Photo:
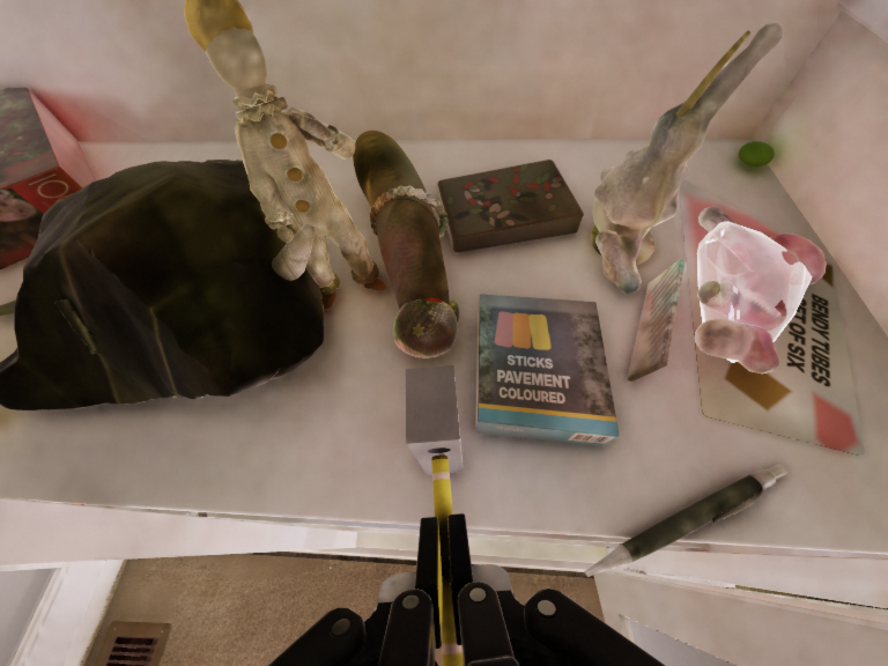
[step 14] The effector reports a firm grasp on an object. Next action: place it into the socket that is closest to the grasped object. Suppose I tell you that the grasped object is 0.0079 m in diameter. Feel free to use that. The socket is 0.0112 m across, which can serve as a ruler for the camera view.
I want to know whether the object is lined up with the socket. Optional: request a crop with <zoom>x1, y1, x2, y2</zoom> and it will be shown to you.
<zoom>350, 400, 480, 530</zoom>
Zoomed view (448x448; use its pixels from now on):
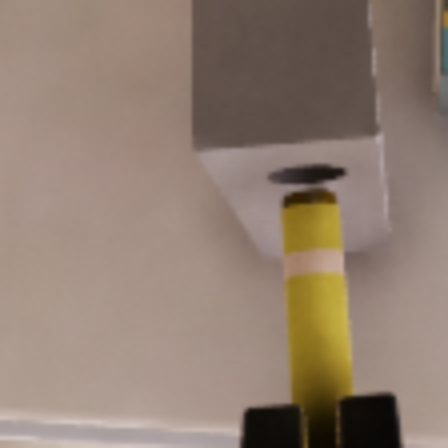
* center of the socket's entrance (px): (306, 175)
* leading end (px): (309, 194)
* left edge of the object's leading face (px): (281, 196)
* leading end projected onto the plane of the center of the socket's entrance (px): (307, 171)
